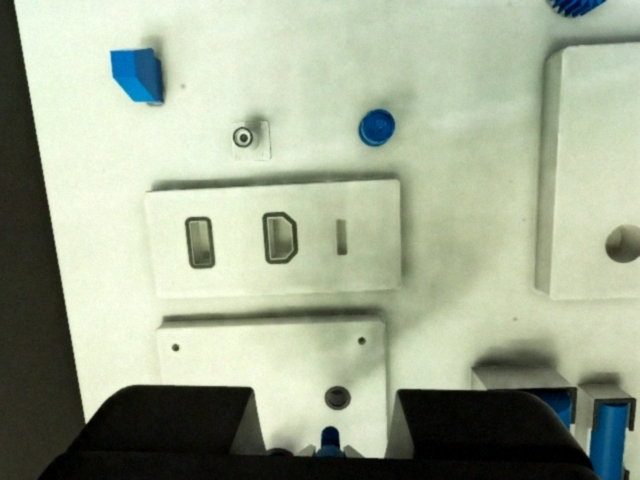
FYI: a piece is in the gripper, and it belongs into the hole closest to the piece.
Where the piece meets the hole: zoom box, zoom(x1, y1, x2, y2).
zoom(250, 350, 380, 480)
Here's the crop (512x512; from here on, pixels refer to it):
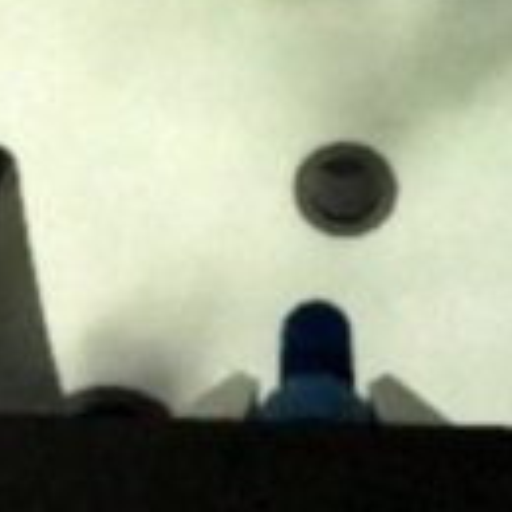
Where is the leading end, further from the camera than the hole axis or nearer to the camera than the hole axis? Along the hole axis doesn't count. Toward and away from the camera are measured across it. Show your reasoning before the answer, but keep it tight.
Leading end at (316, 333), hole at (345, 190)
Gap along the axis ≈ 13.9 mm
Pushed straight in, it lands at (316, 256)
Its miss has a component of 66.5 px further from the camera
Scale that way ≈ 7.32 px/mm
Offset = 66.5 / 7.32 = 9.1 mm
Answer: Further
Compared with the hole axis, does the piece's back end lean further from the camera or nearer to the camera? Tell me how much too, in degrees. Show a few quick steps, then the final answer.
If it were straight, the piece would be seen about 37° from end-on
It's seen about 27° from end-on
Its back end leans 37 - 27 = 10° nearer to the camera, so its leading end points further from the camera
Answer: 10° nearer
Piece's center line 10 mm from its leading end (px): (315, 380)
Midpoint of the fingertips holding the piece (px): (307, 413)
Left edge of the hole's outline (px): (309, 190)
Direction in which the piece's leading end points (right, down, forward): [0.04, 0.02, 1.00]
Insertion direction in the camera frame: [0.03, -0.16, 0.99]
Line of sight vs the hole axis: 33°
